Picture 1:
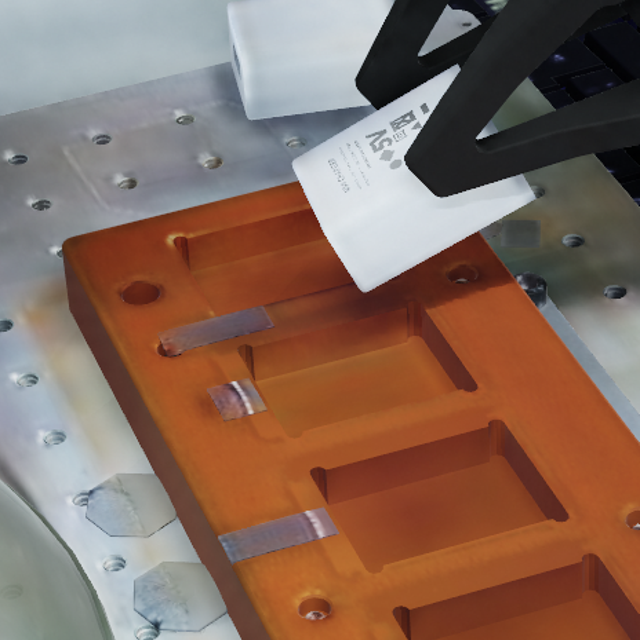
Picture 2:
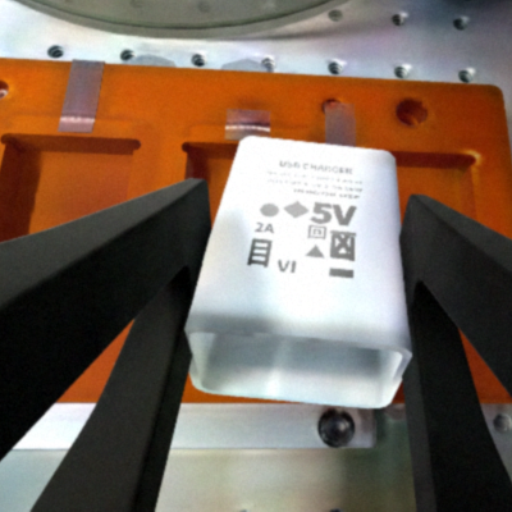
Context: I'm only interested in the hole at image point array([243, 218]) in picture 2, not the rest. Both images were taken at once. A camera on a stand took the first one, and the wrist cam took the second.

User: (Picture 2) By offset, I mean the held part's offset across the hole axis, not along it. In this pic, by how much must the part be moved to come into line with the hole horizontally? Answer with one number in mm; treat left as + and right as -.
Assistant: +15.9 mm
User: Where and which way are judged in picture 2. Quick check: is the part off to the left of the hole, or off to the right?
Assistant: It's off to the right.
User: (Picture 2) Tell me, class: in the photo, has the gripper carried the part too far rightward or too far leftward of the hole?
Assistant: It has carried it too far rightward.
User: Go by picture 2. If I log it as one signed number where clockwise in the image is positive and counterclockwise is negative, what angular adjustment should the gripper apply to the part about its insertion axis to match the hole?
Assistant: -5°
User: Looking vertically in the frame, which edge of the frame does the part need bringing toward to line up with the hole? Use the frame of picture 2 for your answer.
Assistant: The top edge
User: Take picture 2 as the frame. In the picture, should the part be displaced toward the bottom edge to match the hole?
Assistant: No
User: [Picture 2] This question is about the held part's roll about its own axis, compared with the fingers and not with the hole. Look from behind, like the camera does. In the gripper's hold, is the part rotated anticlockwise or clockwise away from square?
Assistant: It's rotated clockwise by 2 degrees.
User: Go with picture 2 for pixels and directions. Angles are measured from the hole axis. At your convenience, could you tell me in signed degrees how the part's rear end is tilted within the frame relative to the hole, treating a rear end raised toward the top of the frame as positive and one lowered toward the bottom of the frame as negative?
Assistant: +23°
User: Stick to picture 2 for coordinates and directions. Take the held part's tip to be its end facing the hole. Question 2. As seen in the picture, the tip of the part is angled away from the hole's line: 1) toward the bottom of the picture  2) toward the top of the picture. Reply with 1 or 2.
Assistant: 1
